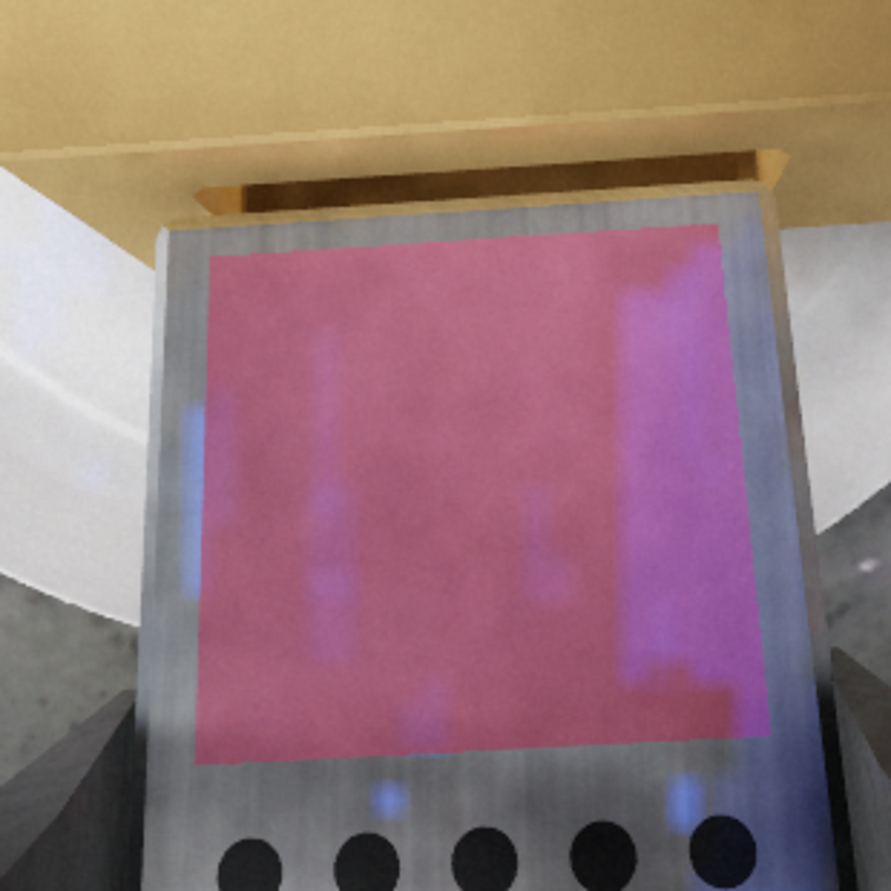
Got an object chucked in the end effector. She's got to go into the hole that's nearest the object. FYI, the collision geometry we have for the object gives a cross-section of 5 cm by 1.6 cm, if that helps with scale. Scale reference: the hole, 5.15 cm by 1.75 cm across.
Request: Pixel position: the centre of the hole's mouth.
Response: (496, 201)
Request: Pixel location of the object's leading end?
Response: (471, 223)
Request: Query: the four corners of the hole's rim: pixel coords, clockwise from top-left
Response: (184, 189), (795, 147), (759, 212), (246, 247)
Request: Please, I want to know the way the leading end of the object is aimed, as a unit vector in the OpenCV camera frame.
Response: [-0.05, -0.96, 0.26]
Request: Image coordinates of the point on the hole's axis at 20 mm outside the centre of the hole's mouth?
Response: (507, 419)
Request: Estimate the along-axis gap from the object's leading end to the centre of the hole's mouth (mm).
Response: 4
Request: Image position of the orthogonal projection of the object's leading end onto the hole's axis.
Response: (498, 238)
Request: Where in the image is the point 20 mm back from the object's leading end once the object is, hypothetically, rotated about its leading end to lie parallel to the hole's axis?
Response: (482, 456)
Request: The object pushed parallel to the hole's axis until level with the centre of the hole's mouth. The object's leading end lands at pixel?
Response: (469, 185)
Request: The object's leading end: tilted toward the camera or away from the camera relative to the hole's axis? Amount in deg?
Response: 1 degree away
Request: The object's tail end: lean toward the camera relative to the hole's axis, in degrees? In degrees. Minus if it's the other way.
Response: 1
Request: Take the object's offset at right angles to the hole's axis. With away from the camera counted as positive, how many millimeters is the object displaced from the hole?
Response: -5 mm
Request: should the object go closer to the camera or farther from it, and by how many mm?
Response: farther from the camera, 5 mm
